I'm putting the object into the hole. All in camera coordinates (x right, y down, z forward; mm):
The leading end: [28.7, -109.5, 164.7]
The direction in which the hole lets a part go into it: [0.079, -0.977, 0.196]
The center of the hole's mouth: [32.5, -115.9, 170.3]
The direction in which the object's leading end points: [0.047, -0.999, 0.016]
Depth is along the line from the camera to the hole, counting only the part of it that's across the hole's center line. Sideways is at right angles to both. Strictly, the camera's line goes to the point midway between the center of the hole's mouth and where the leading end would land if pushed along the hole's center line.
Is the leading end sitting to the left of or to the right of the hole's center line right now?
Left

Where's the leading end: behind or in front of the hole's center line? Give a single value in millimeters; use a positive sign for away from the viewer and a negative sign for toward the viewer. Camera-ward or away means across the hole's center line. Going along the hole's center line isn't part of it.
-5

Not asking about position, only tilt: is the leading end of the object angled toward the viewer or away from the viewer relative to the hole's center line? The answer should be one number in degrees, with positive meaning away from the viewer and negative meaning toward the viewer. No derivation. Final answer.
-10.6
